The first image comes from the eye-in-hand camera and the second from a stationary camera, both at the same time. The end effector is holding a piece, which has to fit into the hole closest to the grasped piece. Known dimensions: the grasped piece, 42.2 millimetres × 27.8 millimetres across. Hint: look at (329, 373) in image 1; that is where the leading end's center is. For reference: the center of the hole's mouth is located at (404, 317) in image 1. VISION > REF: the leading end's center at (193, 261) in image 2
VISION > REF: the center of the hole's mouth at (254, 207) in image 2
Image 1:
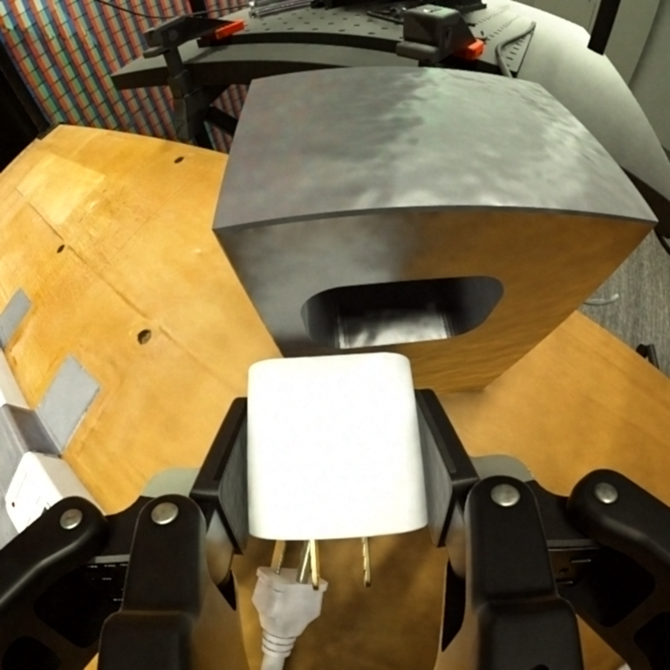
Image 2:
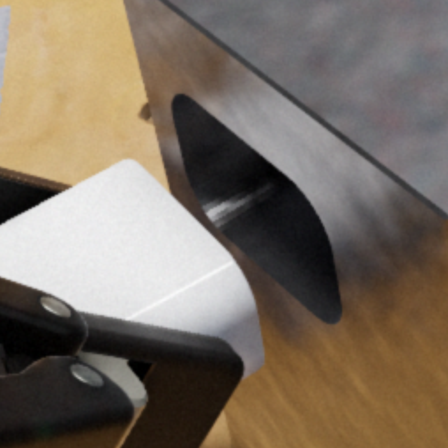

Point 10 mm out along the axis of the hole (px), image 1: (411, 360)
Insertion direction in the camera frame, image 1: [-0.08, -0.91, 0.42]
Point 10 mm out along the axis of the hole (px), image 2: (202, 238)
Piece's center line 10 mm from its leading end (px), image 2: (143, 289)
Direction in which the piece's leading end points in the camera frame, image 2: [0.80, -0.45, 0.40]
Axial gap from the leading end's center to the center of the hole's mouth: 4.1 mm
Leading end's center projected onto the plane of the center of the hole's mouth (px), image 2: (212, 250)
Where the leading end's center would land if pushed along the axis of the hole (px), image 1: (328, 360)

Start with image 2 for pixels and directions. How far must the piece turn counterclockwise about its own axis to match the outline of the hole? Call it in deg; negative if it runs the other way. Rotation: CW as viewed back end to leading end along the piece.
3

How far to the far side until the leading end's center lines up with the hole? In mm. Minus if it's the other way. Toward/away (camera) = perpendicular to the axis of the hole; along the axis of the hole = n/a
-28.6

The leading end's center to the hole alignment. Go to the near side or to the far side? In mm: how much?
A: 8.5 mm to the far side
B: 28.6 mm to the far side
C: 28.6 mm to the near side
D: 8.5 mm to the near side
C

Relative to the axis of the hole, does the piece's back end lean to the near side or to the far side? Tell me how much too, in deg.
0°
